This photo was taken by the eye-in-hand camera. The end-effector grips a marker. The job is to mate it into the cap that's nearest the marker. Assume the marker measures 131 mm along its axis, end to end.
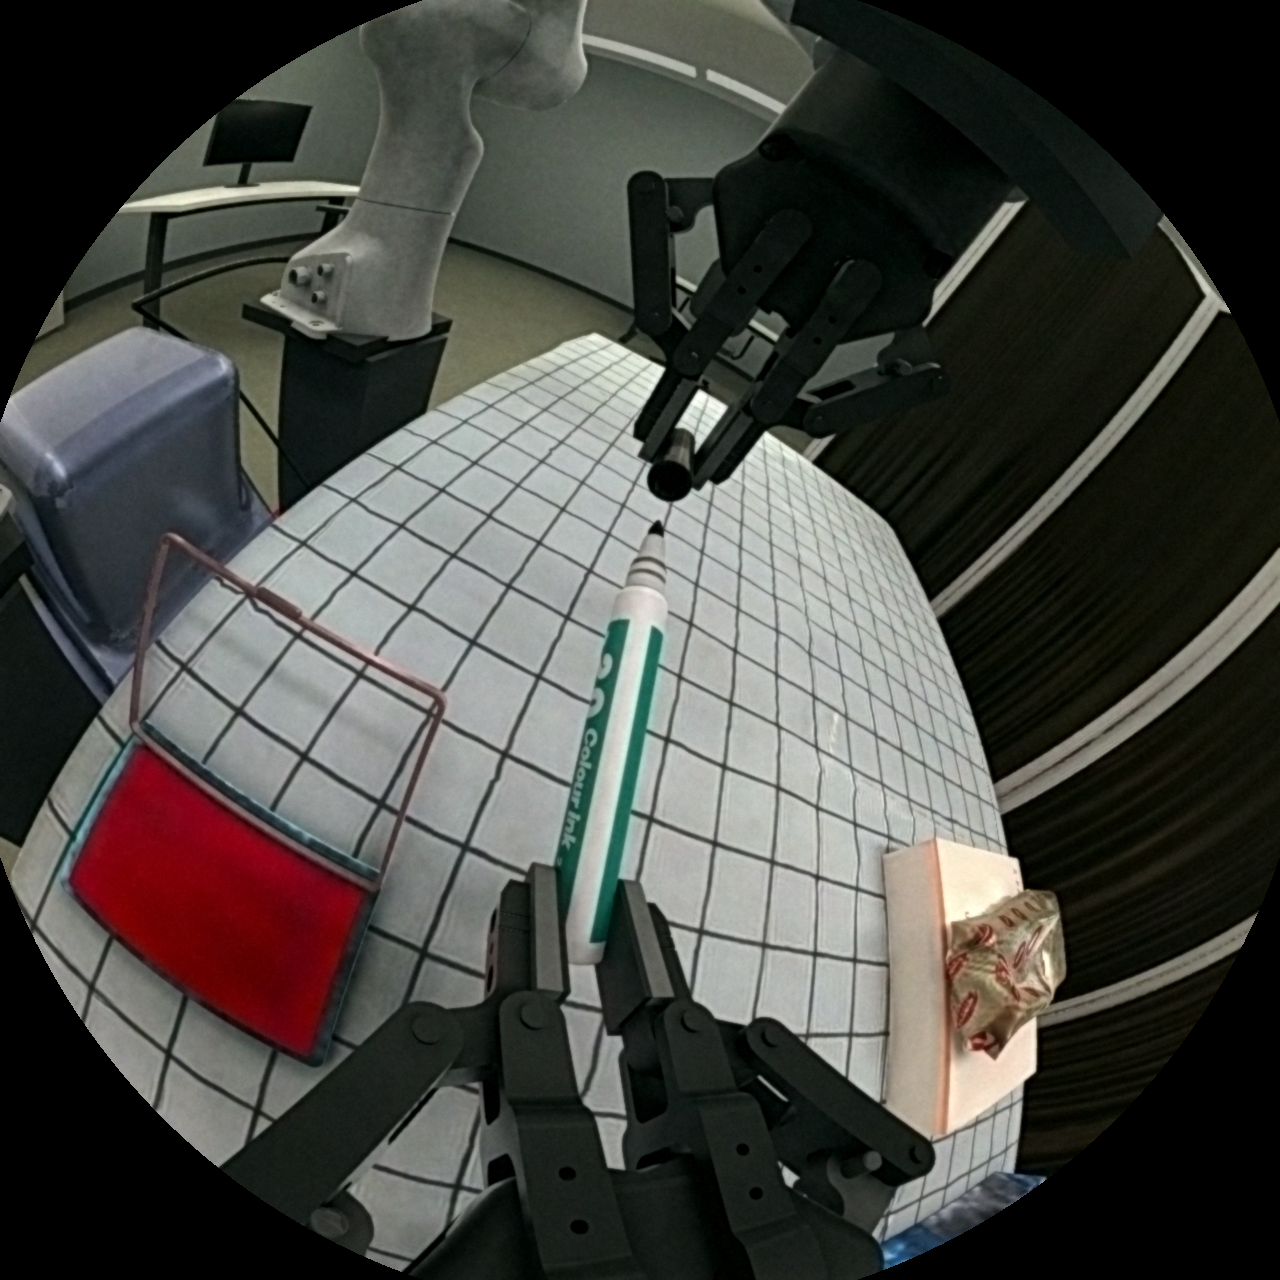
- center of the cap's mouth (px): [669, 482]
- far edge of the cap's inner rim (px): [665, 498]
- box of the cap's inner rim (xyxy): [651, 465, 687, 498]
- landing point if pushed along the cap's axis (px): [664, 500]
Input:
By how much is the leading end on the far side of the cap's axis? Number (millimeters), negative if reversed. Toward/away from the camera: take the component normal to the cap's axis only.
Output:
7.4
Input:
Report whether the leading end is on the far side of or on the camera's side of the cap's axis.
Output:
far side
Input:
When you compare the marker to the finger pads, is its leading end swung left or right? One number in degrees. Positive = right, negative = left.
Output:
-0.5
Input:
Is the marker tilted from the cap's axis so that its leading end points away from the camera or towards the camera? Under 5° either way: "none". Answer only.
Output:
towards
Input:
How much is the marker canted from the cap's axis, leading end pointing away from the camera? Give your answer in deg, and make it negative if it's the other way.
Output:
-22.0
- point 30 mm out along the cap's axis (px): [658, 523]
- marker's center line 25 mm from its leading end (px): [645, 585]
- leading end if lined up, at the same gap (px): [664, 502]
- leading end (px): [658, 521]
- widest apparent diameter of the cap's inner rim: 37 px
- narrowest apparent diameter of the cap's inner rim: 33 px
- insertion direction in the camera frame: [0.16, -0.68, 0.71]
